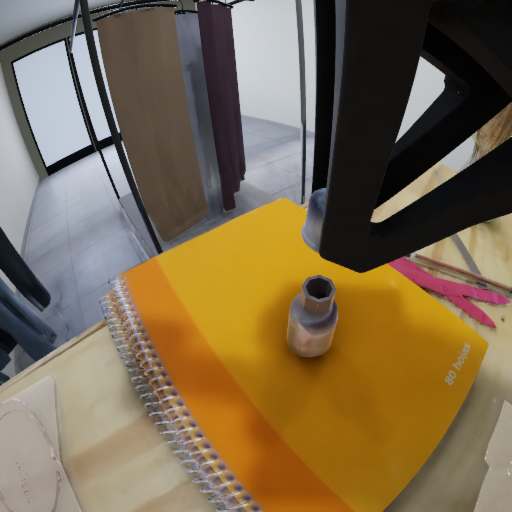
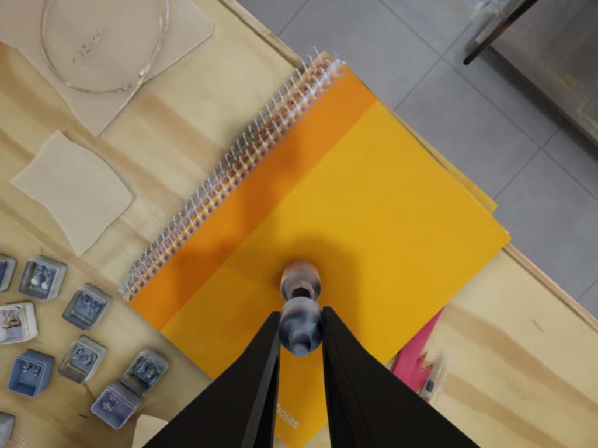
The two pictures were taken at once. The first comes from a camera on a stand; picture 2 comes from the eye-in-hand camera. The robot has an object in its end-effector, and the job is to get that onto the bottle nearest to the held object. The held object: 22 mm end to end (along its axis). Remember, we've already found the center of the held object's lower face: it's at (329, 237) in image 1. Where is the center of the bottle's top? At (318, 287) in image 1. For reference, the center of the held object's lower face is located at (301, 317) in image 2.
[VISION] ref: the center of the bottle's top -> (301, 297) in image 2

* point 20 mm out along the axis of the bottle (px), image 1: (326, 247)
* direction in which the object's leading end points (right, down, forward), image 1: [-0.01, 0.70, 0.72]
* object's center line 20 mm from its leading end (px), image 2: (301, 346)
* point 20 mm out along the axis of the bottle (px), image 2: (300, 312)
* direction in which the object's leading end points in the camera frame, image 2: [0.02, -0.13, 0.99]
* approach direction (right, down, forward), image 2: [0.01, -0.05, 1.00]
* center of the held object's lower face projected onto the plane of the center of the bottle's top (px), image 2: (301, 298)
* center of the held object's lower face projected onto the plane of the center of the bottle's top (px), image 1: (320, 287)
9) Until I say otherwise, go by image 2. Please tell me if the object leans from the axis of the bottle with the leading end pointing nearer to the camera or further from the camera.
nearer
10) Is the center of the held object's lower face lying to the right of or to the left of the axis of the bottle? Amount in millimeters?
right, 0.4 mm
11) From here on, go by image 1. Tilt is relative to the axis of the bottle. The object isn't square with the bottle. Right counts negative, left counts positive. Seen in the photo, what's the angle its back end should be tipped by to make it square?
4.6°
